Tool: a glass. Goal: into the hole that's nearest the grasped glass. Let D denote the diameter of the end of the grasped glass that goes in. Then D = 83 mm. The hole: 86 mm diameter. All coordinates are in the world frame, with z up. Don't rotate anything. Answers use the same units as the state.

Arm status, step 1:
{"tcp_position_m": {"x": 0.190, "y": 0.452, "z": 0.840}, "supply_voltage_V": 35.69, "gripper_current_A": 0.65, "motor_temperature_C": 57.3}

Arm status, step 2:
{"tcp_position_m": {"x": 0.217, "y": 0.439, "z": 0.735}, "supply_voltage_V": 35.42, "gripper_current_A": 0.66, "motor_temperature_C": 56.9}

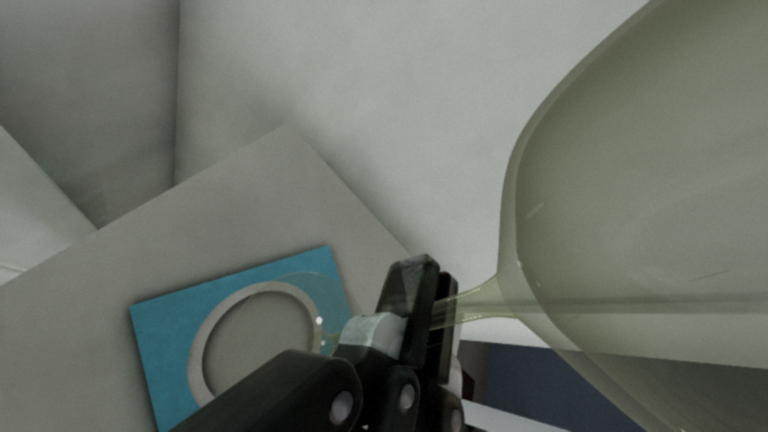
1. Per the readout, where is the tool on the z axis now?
0.735 m
